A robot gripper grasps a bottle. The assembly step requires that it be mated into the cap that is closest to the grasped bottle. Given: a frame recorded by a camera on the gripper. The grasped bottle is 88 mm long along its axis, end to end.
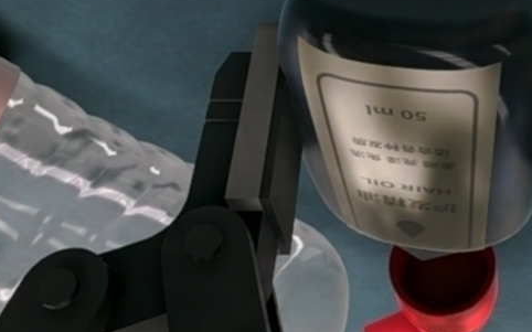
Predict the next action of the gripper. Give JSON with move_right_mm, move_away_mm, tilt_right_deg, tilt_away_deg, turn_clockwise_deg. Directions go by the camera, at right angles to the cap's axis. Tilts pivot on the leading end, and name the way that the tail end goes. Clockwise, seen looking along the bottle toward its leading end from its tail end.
{"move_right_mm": 0.0, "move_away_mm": -1.6, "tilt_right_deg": -4, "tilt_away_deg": 5, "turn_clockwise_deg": 0}
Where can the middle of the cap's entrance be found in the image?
[441, 262]
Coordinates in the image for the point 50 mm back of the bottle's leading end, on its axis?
[422, 108]
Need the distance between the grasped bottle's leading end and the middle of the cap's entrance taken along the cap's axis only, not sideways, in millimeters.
27.5 mm
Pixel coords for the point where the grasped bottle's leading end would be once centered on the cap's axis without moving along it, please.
[431, 217]
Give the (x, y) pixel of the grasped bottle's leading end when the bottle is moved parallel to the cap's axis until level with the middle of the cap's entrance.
[440, 256]
